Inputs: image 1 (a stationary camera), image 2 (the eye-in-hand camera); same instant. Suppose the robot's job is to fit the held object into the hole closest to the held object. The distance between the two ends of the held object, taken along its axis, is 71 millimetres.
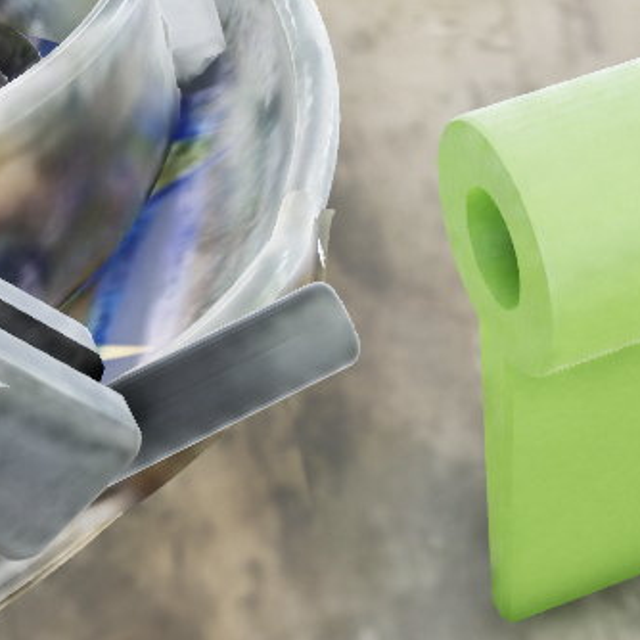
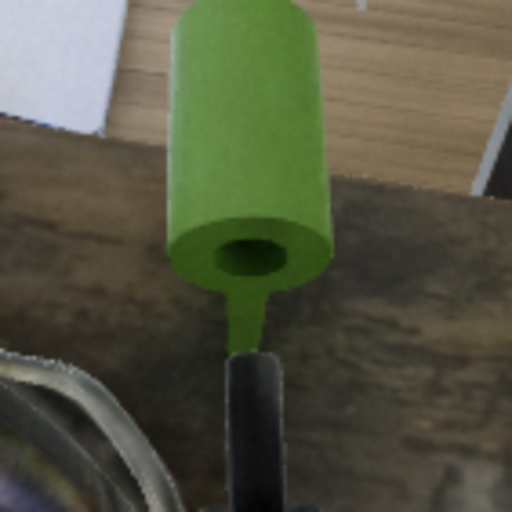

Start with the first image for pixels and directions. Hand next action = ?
Tilt the held object's rear end 8° toward the top of the picture and 7° toward the viewer, pivoting on its leading end. Move the held object 2.0 mm toward the top of the picture and 1.9 mm toward the viewer. Then push it straight in.
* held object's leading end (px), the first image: x=346, y=316
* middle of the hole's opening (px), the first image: x=492, y=249
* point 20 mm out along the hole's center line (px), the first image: x=332, y=302
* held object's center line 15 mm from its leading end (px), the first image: x=228, y=375
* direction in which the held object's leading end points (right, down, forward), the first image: [0.89, -0.45, 0.08]
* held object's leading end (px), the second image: x=252, y=355
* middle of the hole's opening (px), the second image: x=250, y=258
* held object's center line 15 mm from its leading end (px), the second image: x=255, y=438
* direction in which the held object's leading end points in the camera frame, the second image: [-0.04, -0.97, 0.26]
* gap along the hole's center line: 18.6 mm
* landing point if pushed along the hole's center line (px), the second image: x=250, y=265
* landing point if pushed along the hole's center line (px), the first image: x=493, y=267
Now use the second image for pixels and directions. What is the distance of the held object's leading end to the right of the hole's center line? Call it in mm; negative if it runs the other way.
0.0
